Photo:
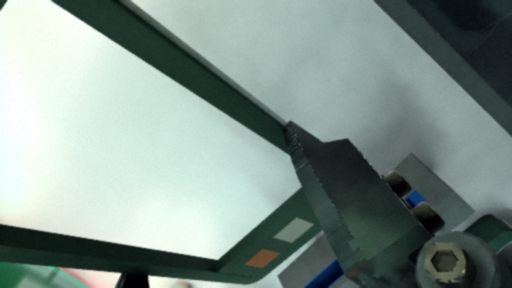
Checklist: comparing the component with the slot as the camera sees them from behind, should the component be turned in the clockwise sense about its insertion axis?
No
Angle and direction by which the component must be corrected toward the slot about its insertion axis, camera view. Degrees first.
2° counterclockwise
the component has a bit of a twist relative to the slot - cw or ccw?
cw
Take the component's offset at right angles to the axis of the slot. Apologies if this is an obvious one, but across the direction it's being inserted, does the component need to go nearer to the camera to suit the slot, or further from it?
nearer
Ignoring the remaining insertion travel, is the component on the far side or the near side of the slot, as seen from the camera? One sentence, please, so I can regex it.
It is on the far side.
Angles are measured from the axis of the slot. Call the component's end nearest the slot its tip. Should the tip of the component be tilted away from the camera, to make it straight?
No
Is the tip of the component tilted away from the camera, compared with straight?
Yes
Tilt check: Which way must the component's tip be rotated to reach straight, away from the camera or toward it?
The tip must be rotated 4° toward the camera.
